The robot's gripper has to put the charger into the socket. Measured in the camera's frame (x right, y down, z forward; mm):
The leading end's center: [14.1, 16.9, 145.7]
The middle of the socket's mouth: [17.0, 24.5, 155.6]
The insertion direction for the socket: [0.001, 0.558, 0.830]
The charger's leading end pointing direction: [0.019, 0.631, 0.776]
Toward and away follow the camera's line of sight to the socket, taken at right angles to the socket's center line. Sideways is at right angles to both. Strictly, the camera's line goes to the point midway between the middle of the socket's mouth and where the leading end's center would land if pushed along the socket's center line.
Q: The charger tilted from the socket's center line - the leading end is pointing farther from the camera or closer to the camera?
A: Closer
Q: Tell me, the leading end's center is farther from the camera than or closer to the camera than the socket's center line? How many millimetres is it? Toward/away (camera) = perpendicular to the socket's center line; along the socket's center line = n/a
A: 0.1 mm farther
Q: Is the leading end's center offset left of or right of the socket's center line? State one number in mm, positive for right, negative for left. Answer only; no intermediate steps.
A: -3.0
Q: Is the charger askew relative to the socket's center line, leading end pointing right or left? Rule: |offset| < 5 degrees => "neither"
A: neither
